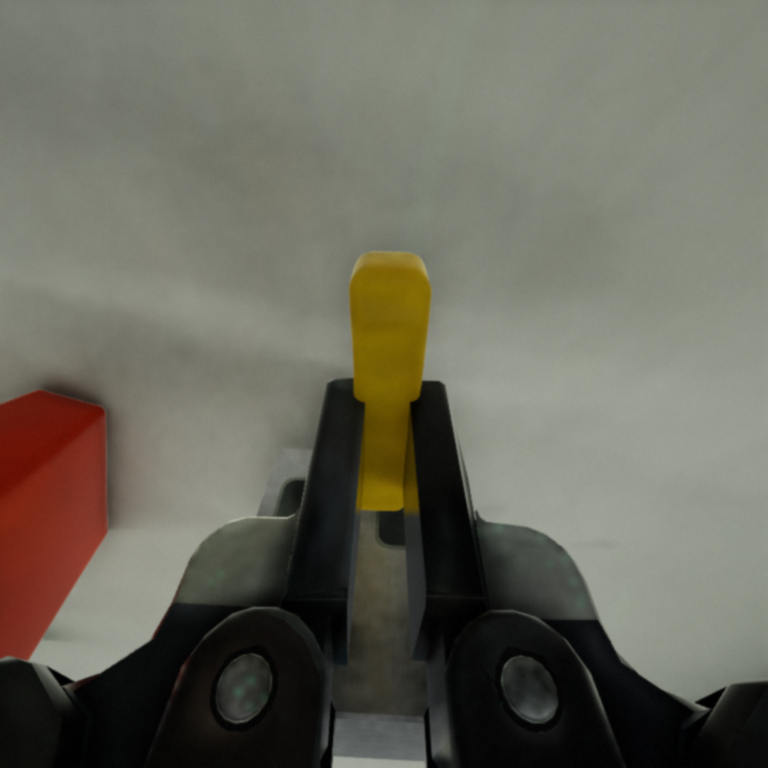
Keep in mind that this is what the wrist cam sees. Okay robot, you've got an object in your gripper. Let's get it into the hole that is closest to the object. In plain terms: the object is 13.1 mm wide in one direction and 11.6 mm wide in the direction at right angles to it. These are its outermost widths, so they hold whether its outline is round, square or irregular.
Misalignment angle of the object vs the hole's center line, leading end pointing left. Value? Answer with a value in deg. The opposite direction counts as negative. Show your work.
Leading end at (380, 492)
50 mm back along its center line: (388, 275)
If it were straight, that would be at (394, 281)
The difference has a component of 7.3 px left
At about 7.02 px/mm, that's 7.3 / 7.02 = 1.0 mm
Its back end leans asin(1.0 / 50) = 1° that way, so its leading end points right
Answer: -1

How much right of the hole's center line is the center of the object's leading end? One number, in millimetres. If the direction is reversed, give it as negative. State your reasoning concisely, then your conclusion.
Leading end at (380, 492), hole at (409, 513)
Gap along the axis ≈ 8.2 mm
Pushed straight in, it lands at (379, 512)
Its miss has a component of 30.7 px left
Scale that way ≈ 4.17 px/mm
Offset = 30.7 / 4.17 = 7.4 mm
Answer: -7.4

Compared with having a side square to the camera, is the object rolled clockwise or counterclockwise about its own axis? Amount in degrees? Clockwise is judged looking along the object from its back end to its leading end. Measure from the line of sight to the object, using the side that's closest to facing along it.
Clockwise, 1°

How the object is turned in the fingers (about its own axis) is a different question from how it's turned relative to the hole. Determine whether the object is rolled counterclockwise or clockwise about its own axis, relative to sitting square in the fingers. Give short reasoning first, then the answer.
Across its leading end, its midline runs from (358, 491) to (402, 493)
Square in the fingers, that would run from (358, 492) to (402, 492)
So it's rolled about 2° clockwise
Answer: Clockwise

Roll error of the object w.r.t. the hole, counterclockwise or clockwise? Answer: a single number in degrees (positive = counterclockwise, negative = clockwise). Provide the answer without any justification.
0

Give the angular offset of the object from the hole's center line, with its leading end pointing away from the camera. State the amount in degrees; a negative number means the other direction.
-2

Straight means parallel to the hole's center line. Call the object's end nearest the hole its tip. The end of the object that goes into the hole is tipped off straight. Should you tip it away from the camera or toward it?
away
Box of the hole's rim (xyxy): [378, 484, 443, 548]
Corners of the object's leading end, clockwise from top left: (360, 471), (402, 473), (402, 516), (355, 513)
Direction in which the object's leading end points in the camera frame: [-0.03, 0.80, 0.59]
